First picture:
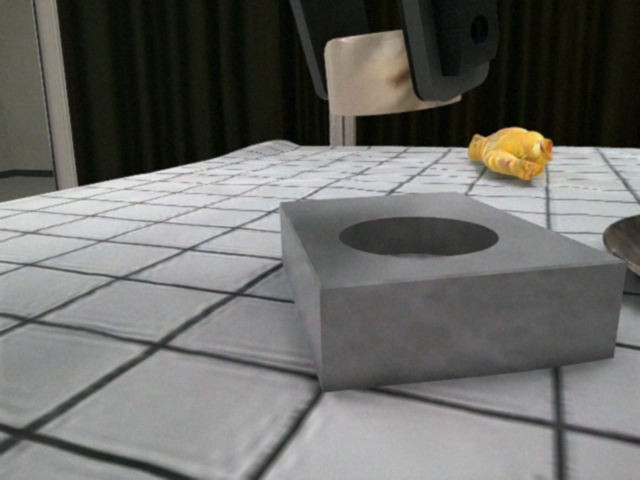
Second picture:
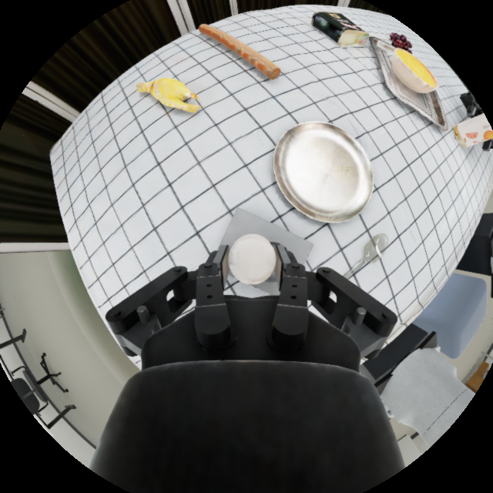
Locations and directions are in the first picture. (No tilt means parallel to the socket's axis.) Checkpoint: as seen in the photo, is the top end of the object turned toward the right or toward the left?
left
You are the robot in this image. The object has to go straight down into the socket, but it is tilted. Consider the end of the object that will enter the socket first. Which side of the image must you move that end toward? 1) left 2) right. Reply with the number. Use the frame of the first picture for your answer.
1
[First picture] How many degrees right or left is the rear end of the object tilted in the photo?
4° left.
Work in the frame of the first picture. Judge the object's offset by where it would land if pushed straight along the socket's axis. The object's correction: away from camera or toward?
Toward the camera.
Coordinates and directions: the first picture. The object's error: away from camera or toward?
Away from the camera.
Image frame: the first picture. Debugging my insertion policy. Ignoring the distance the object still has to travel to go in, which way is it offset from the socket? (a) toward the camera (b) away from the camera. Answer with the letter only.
b
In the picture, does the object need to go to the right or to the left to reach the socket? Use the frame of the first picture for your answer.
It needs to go to the right.
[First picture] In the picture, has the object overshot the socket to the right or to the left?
It has overshot to the left.
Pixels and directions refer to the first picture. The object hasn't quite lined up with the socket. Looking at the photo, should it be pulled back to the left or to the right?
It should be pulled back to the right.
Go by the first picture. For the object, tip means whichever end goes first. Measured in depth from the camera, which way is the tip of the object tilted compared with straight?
Away from the camera
